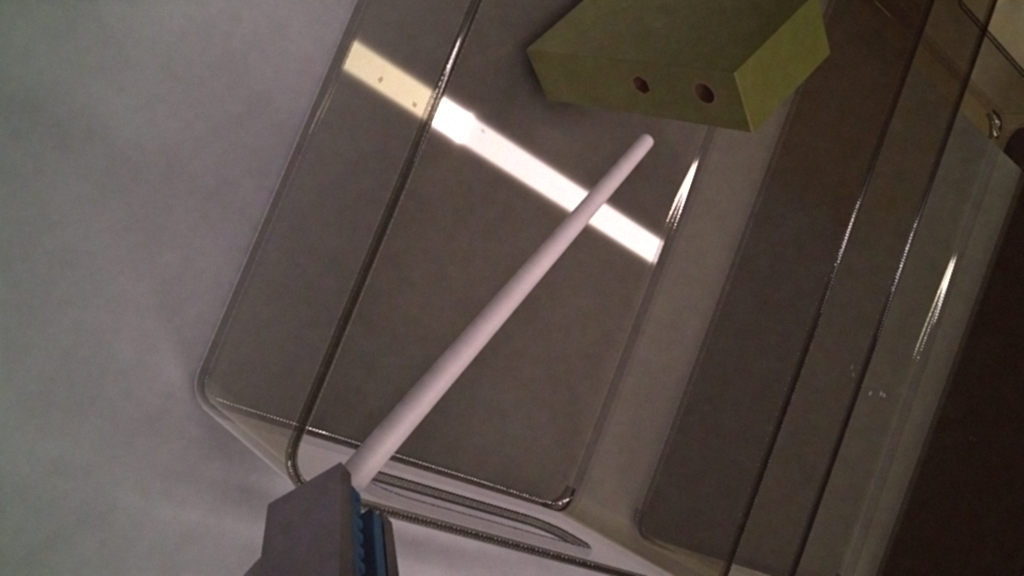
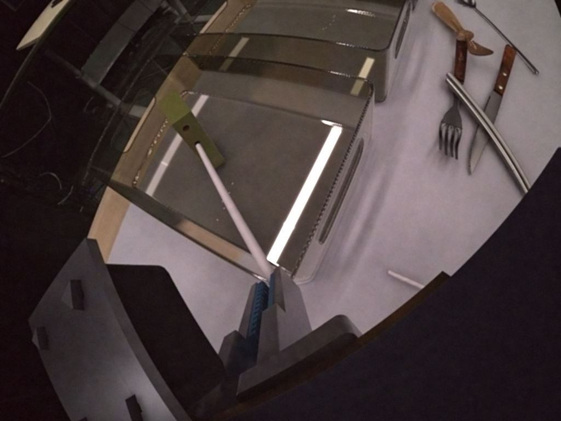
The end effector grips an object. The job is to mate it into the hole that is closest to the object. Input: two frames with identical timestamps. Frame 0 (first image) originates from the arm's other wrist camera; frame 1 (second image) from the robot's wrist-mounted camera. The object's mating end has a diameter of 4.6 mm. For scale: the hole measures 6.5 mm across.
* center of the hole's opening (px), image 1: [704, 93]
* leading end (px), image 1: [648, 138]
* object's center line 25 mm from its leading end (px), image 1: [599, 194]
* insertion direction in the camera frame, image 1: [0.67, -0.66, 0.35]
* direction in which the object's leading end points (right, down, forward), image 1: [0.57, -0.65, 0.50]
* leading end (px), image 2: [198, 145]
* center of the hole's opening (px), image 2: [186, 128]
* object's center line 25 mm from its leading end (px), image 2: [207, 163]
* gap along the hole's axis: 21.0 mm
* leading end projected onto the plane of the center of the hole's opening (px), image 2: [188, 130]
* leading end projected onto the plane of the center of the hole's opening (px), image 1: [694, 93]
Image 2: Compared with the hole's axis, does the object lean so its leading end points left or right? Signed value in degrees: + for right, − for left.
3
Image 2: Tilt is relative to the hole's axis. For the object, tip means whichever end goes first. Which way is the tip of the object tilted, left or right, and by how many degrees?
Right, 3 degrees
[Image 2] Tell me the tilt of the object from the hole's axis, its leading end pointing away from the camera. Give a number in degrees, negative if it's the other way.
9
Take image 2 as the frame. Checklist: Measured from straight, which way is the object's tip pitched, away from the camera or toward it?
The tip is pitched 9° away from the camera.
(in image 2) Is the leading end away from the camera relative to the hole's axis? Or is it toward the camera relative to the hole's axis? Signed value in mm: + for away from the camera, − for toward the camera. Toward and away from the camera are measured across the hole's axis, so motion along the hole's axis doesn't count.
3.5
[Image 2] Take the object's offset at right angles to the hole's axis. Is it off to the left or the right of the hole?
right
